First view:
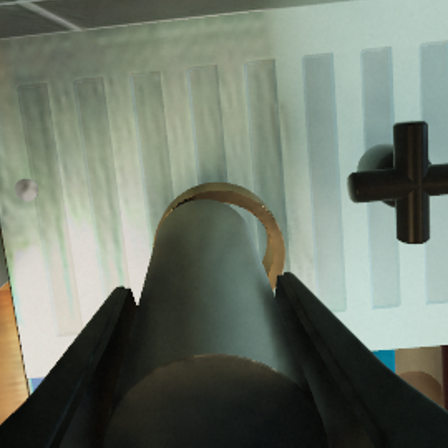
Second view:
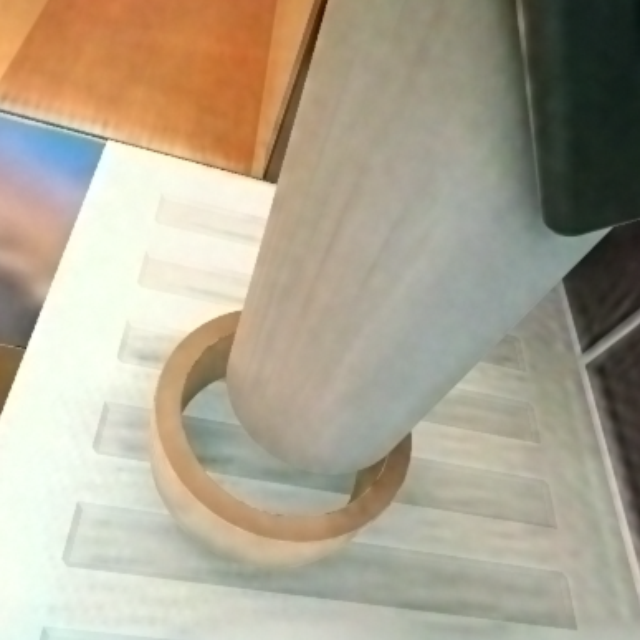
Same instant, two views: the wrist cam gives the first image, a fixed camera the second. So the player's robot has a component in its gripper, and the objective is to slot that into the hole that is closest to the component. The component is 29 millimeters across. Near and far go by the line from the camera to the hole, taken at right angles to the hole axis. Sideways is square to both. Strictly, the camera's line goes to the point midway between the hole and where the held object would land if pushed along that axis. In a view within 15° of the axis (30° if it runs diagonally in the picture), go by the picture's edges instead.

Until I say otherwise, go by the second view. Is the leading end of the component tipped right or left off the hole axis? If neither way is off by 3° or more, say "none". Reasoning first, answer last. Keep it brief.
Leading end at (319, 387)
30 mm back along its center line: (400, 245)
If it were straight, that would be at (403, 244)
The difference has a component of 1.8 px left
At about 9.26 px/mm, that's 1.8 / 9.26 = 0.2 mm
Its rear end leans asin(0.2 / 30) = 0° that way
Answer: none
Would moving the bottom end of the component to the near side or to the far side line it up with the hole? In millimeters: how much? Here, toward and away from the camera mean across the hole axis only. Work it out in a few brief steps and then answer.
The second view: leading end at (319, 387), hole at (290, 411)
The first view: leading end at (203, 246), hole at (218, 255)
Let g be the gap along the axis, d the offset away from the second view's camera, and s the offset to the right in the second view
s ≈ 2.0 mm
In the second view it looks 5.5 mm out along the axis: 0.54 g + 0.84 d - 0.02 s = 5.5
In the first view it looks -4.2 mm across the axis (right is positive): -0.92 d + 0.38 s = -4.2
Solving: g = 1.9 mm, d = 5.4 mm
Answer: Near side, 5.4 mm
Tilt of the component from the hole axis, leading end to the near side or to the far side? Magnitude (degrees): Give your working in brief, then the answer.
If it were straight, the component would be seen about 37° from end-on
It's seen about 36° from end-on
Its rear end leans 37 - 36 = 1° to the near side, so its leading end points to the far side
Answer: Far side, 1°
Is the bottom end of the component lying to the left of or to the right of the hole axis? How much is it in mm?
Right, 2.0 mm
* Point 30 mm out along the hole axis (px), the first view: (222, 293)
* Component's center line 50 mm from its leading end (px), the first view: (207, 322)
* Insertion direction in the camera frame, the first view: [0.02, -0.17, 0.99]
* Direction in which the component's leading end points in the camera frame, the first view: [0.01, -0.18, 0.98]
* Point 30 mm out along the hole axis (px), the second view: (363, 276)
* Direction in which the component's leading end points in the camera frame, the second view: [-0.24, 0.47, 0.85]
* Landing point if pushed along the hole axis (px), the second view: (315, 393)
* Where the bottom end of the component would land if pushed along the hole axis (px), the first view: (203, 244)
